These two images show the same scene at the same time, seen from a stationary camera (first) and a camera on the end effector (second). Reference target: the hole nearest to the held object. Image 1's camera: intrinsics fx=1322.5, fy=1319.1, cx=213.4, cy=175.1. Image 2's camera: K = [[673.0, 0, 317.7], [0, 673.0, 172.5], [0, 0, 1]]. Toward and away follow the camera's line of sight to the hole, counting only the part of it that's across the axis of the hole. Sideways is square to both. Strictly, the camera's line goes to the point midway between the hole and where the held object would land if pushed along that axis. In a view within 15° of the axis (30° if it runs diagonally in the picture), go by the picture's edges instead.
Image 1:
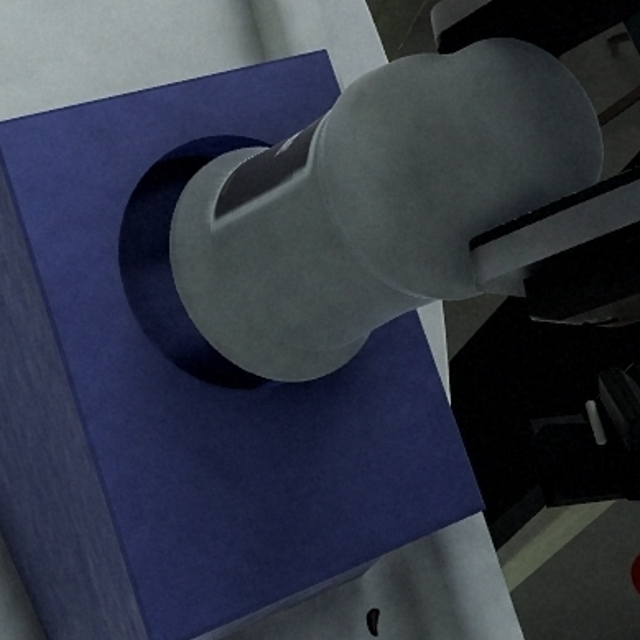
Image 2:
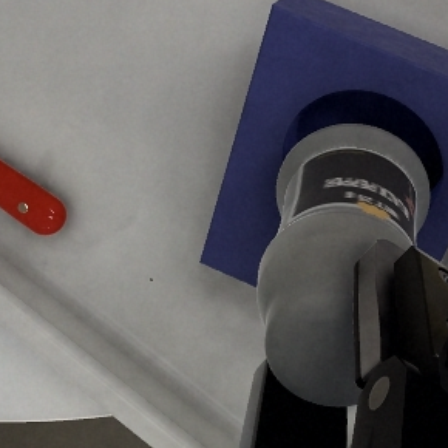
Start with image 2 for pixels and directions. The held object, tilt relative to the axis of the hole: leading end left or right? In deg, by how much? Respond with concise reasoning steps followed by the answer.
Leading end at (352, 192)
50 mm back along its center line: (340, 297)
If it were straight, that would be at (304, 297)
The difference has a component of 32.3 px right
At about 4.46 px/mm, that's 32.3 / 4.46 = 7.2 mm
Its rear end leans asin(7.2 / 50) = 8° that way, so its leading end points left
Final answer: Left, 8°
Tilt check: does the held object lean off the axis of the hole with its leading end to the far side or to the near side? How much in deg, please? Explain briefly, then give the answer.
Leading end at (352, 192)
50 mm back along its center line: (340, 297)
If it were straight, that would be at (304, 297)
The difference has a component of 13.2 px to the near side
At about 3.42 px/mm, that's 13.2 / 3.42 = 3.9 mm
Its rear end leans asin(3.9 / 50) = 4° that way, so its leading end points to the far side
Final answer: Far side, 4°
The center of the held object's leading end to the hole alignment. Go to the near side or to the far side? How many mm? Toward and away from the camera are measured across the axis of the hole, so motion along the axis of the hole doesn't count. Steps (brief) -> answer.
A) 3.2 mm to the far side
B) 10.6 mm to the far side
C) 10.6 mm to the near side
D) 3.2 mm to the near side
Image 2: leading end at (352, 192), hole at (360, 167)
Image 1: leading end at (272, 264), hole at (240, 259)
Let g be the gap along the axis, d the offset away from image 2's camera, and s the offset to the right in image 2
s ≈ 1.1 mm
In image 2 it looks 7.5 mm out along the axis: 0.49 g + 0.87 d = 7.5
In image 1 it looks 3.3 mm across the axis (down is positive): 0.99 d + 0.16 s = 3.3
Solving: g = 9.7 mm, d = 3.2 mm
Final answer: D
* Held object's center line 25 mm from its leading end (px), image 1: (352, 221)
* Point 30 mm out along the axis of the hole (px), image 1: (314, 225)
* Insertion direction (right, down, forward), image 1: [-0.40, 0.25, 0.88]
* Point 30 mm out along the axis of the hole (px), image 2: (336, 218)
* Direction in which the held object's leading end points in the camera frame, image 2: [0.10, -0.45, 0.89]
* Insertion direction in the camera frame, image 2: [0.26, -0.45, 0.85]
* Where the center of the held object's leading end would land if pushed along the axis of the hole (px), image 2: (359, 177)
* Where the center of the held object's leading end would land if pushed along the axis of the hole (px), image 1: (250, 274)
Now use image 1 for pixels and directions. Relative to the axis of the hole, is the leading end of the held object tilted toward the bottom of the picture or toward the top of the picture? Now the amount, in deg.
Down, 3°
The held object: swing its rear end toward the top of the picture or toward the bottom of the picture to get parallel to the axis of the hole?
Down
